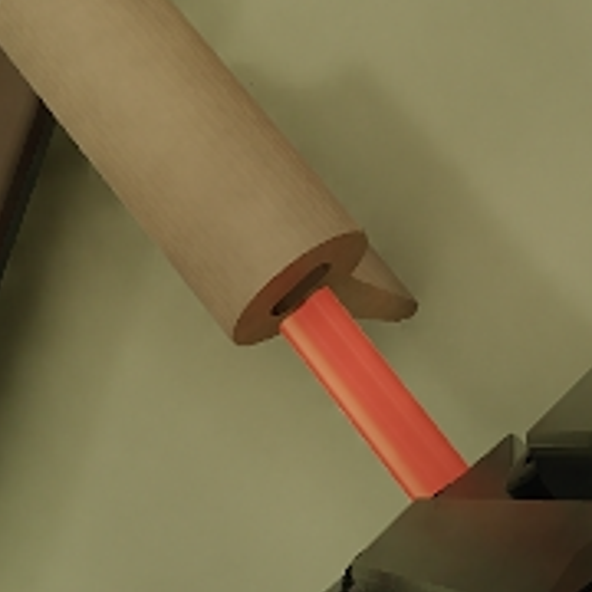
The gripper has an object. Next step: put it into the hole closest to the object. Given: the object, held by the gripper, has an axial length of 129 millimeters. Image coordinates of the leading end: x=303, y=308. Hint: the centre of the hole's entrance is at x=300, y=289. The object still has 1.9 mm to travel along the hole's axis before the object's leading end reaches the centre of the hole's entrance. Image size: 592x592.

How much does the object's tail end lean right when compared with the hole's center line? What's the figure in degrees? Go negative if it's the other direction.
-0.8
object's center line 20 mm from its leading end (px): x=425, y=464
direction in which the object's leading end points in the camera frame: [-0.60, -0.71, 0.35]
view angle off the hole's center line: 72.2°
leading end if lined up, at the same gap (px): x=312, y=303
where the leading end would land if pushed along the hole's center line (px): x=292, y=294
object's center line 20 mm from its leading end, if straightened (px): x=427, y=462
